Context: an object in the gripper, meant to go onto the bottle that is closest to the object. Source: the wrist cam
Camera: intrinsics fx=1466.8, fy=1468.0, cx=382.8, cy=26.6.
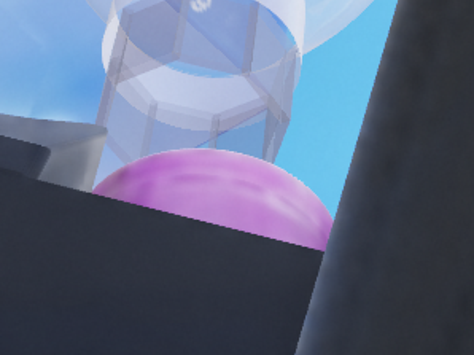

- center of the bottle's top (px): (191, 125)
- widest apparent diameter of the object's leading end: 267 px
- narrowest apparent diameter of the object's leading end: 188 px
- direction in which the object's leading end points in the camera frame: [0.00, -0.60, 0.80]
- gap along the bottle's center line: 20.7 mm
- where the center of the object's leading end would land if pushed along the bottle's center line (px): (225, 117)
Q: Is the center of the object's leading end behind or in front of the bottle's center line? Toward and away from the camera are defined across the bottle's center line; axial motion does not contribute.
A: in front
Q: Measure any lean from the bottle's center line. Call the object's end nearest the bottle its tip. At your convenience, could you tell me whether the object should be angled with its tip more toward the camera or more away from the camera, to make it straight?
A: Toward
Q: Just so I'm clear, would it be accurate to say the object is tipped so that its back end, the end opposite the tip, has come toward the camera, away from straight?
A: Yes
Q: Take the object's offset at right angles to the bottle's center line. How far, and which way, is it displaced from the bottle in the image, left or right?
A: 4.0 mm right
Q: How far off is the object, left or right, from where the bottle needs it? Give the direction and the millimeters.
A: 4.0 mm right
